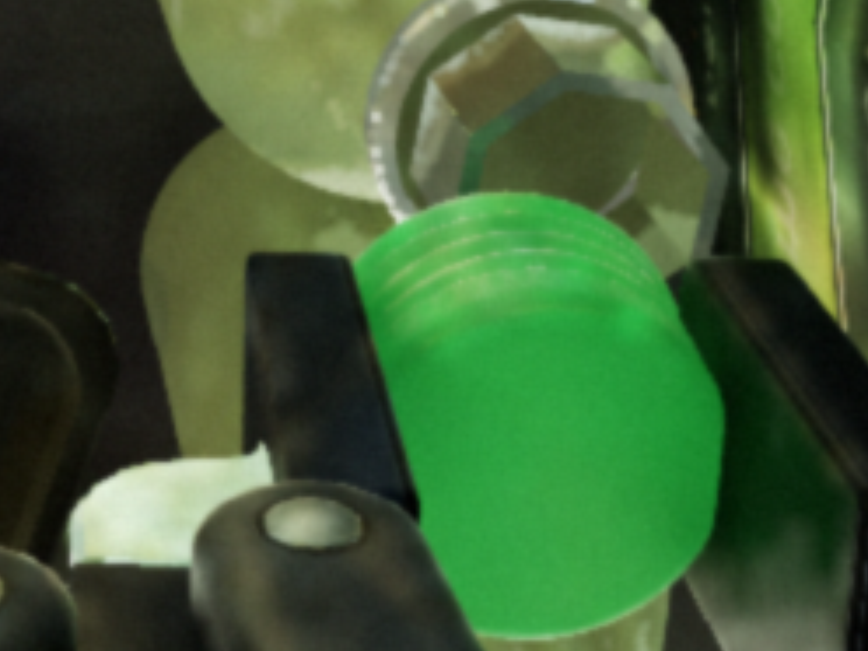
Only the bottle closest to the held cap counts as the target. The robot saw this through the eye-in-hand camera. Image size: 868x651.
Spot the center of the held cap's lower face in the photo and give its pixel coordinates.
[492, 349]

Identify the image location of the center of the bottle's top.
[589, 204]

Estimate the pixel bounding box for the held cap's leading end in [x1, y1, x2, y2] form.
[314, 184, 669, 507]

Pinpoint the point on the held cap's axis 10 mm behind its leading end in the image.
[517, 416]

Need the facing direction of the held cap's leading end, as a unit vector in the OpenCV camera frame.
[-0.02, -0.30, 0.95]

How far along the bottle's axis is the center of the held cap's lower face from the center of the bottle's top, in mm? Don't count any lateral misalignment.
3 mm

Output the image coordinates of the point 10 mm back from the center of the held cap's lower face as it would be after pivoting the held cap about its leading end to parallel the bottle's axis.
[525, 409]

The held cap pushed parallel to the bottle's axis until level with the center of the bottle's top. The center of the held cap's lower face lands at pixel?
[484, 335]

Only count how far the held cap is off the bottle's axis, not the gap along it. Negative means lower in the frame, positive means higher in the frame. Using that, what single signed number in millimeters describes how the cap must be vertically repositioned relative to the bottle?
+10 mm

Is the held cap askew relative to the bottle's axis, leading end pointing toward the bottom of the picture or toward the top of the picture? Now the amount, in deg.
3° up

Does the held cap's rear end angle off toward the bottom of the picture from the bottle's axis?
yes

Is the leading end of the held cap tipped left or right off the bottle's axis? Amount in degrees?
3° right

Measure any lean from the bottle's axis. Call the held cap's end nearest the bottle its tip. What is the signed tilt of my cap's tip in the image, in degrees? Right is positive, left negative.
3°
